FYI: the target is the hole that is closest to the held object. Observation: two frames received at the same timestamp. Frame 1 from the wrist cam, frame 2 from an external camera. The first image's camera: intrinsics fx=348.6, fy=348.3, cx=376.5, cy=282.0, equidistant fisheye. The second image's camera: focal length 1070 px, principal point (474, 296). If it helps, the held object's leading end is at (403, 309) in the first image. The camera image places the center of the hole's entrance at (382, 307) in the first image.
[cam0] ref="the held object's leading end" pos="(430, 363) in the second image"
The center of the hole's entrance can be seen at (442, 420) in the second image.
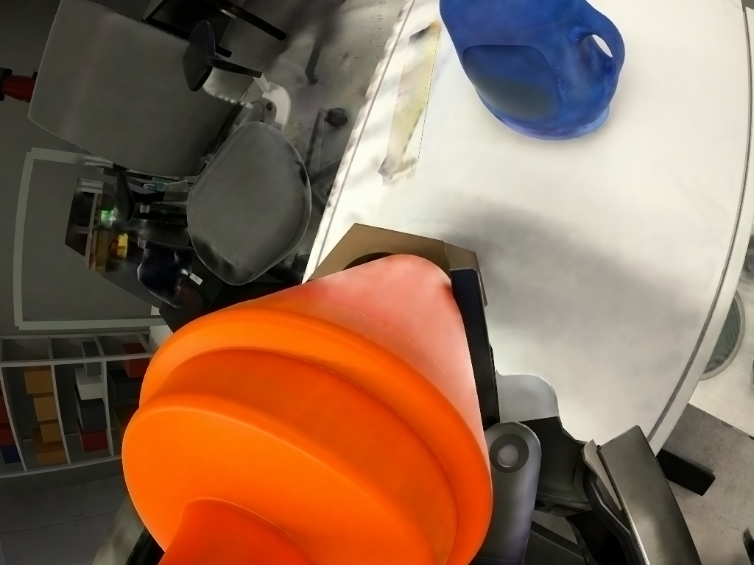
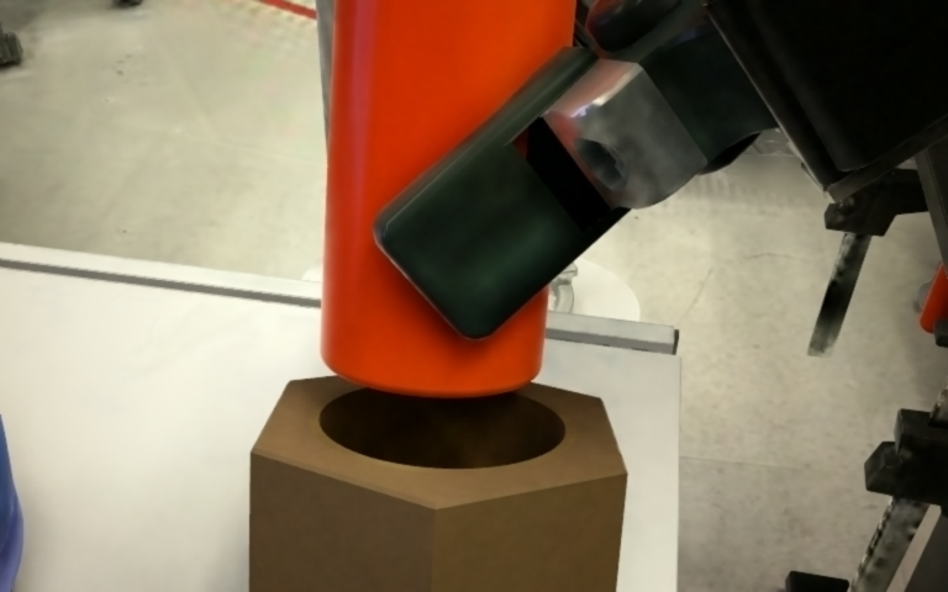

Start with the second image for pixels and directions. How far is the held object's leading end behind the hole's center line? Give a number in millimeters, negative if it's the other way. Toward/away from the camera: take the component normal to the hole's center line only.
7.7

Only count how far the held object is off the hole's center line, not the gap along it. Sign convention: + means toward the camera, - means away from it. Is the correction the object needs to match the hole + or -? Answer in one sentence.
The correction is +.

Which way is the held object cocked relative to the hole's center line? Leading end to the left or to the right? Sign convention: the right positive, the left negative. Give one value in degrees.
-1.0

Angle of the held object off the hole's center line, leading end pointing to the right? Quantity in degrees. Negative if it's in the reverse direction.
-1.0

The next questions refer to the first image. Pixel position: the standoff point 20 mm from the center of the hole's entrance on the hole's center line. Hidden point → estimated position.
(370, 320)

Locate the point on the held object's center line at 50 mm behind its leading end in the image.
(371, 365)

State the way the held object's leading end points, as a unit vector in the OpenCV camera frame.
[0.19, -0.12, 0.97]

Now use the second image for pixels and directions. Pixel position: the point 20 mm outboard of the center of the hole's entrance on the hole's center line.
(449, 292)

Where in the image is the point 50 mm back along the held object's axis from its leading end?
(453, 37)

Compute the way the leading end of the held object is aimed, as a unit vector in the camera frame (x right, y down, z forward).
[-0.08, 0.97, 0.24]

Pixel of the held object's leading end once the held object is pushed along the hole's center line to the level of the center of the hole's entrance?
(428, 402)

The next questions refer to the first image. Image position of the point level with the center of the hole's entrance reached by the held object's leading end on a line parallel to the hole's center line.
(405, 305)

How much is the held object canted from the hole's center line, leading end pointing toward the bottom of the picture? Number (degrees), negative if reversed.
-1.0
